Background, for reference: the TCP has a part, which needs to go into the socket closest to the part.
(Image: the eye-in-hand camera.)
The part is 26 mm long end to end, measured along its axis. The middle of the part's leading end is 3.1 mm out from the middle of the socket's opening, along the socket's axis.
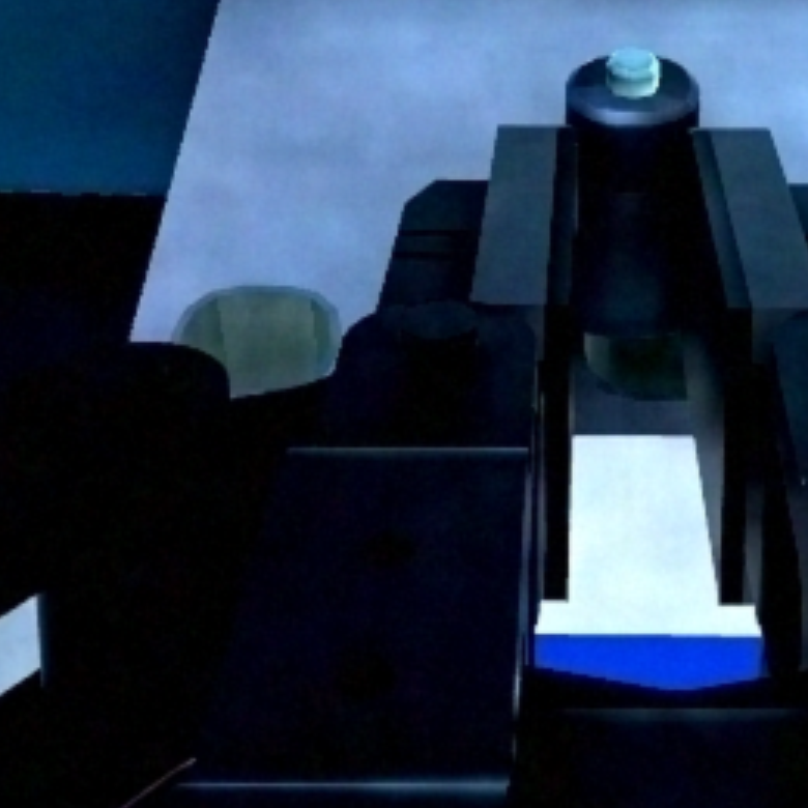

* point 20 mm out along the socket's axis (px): (666, 179)
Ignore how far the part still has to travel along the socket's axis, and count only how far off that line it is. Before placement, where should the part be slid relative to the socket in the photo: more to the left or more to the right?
It should be slid more to the right.
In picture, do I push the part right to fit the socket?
Yes
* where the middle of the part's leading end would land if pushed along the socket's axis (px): (626, 327)
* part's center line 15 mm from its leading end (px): (630, 169)
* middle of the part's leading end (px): (627, 304)
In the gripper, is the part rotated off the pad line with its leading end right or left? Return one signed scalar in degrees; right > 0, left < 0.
0
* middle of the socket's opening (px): (659, 342)
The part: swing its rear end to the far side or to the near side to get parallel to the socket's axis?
near side
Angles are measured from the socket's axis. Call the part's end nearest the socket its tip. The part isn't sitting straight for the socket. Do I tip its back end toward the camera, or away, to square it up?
Toward
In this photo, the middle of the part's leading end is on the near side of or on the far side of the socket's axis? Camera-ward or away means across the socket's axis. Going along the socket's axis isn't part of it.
far side
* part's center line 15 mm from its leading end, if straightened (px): (631, 181)
